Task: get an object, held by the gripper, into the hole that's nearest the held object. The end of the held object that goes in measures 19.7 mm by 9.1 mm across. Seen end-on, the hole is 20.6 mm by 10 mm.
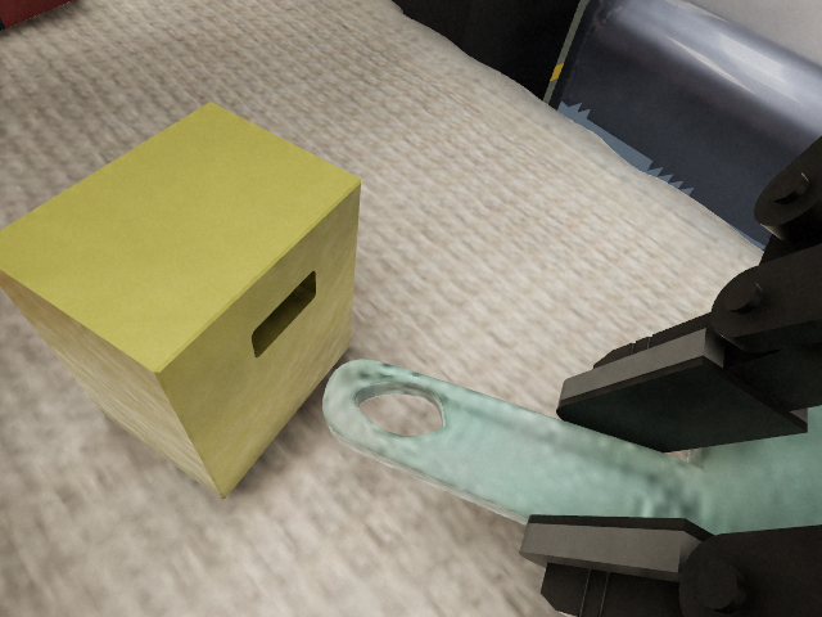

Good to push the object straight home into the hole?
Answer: Not yet. Tilt the object's back end 10.7° down in the image, pivoting on its leading end. Twist it 7.7° clockwise, as seen from its back end. Shift the object 9 mm up in the image and 11 mm towards the camera. Then guide it straight in.
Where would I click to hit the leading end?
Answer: x=329, y=389
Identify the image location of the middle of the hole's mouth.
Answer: x=286, y=313
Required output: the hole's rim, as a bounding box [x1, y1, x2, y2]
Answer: [250, 268, 316, 360]
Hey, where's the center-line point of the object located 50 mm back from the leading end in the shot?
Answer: x=550, y=472
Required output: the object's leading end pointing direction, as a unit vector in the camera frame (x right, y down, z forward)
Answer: [-0.93, -0.31, 0.18]
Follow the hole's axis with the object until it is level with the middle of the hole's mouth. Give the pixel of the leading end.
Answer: x=279, y=358
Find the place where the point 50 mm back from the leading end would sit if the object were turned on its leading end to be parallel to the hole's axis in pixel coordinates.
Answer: x=532, y=515
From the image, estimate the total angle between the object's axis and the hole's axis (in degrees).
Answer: 10.7°
